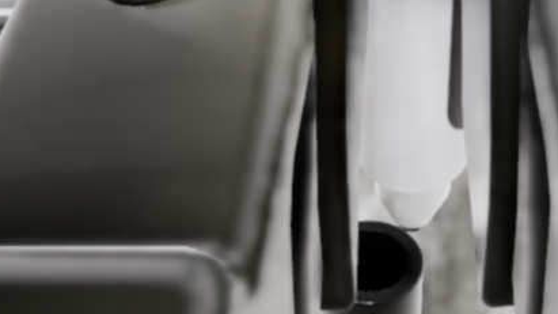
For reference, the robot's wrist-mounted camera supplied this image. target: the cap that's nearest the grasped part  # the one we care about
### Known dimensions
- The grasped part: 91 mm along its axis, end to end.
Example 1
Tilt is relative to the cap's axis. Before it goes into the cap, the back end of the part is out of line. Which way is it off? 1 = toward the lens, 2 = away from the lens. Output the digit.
1
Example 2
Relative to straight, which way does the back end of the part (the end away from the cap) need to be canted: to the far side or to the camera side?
Far side
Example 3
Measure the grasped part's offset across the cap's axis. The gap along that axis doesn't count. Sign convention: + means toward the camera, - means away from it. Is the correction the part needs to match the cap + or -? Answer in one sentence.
The correction is +.
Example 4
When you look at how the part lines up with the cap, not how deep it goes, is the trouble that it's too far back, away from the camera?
Yes
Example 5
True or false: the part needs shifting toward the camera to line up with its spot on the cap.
True
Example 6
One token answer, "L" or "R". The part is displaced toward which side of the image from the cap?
R
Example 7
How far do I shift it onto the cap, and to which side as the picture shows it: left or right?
3.9 mm to the left
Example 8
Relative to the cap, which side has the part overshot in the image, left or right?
Right
